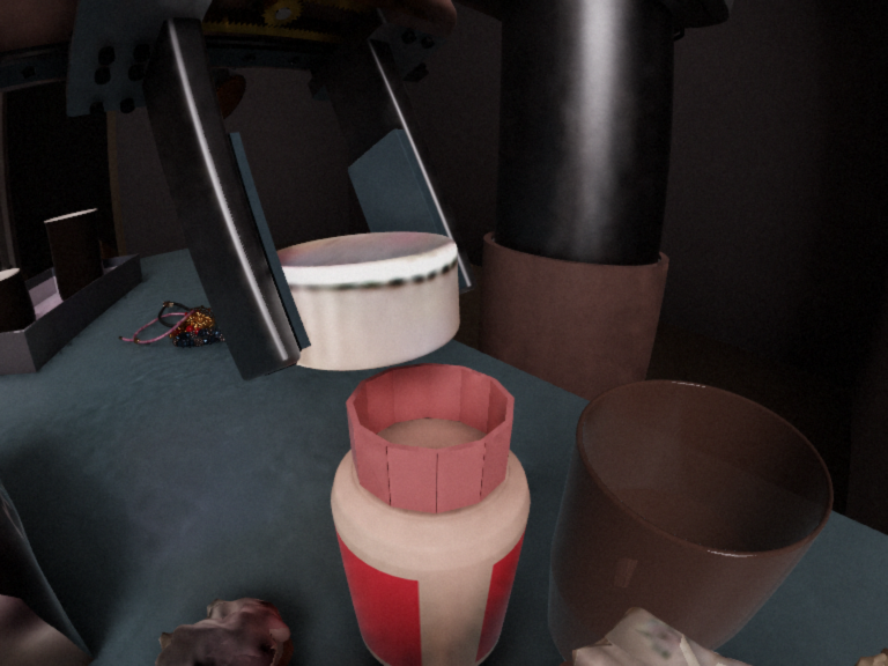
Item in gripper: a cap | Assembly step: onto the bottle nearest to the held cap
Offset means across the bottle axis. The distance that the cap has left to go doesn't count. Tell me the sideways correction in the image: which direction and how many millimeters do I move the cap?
Right, 13.4 mm
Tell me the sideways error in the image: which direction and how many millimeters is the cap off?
Left, 13.4 mm
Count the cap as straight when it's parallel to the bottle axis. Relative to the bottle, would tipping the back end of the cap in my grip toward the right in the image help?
Yes
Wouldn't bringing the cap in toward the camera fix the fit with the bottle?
Yes
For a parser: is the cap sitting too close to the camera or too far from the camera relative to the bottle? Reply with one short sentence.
It is too far from the camera.
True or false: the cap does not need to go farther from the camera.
True
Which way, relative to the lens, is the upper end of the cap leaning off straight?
Away from the lens
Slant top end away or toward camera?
toward
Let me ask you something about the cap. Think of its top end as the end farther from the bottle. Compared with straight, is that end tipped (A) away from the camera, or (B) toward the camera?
A
